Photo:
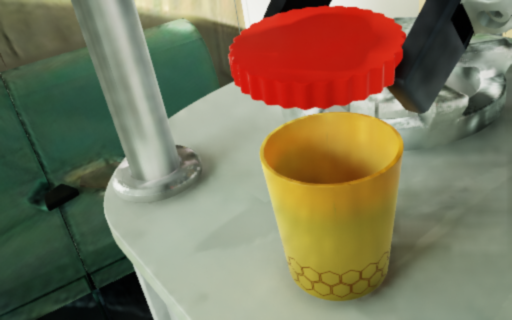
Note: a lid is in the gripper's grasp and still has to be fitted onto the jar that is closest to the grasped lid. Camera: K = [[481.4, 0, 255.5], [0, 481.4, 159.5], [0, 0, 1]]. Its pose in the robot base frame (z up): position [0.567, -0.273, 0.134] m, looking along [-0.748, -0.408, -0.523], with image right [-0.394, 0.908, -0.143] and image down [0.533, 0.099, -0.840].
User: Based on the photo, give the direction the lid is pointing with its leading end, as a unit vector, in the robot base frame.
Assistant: [-0.10, -0.06, -0.99]
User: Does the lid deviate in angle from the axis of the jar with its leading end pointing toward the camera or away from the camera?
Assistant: away
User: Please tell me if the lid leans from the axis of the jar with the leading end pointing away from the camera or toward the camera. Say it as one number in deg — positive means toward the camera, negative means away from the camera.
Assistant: -6.4
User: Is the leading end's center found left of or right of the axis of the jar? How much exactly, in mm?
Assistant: 2.1 mm left
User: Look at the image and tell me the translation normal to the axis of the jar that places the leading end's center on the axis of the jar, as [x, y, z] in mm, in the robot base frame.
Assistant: [1.8, 2.8, 0.0]
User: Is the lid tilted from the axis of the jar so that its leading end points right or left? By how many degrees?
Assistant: 1.2° left
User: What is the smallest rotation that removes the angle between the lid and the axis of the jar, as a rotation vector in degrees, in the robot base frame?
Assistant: [3, -6, 0]
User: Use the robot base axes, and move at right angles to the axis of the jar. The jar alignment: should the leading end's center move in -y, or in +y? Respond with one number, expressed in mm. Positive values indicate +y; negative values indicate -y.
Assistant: 2.8
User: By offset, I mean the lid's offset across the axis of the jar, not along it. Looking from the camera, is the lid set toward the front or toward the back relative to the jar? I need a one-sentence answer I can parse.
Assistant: It is set toward the back.
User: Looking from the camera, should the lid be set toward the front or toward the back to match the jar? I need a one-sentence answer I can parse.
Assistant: It should be set toward the front.
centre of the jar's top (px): [329, 144]
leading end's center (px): [316, 63]
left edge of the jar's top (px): [258, 149]
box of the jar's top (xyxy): [259, 111, 403, 185]
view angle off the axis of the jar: 59.3°
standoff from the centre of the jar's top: 26.2 mm
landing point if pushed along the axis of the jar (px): [322, 140]
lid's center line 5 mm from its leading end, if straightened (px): [315, 47]
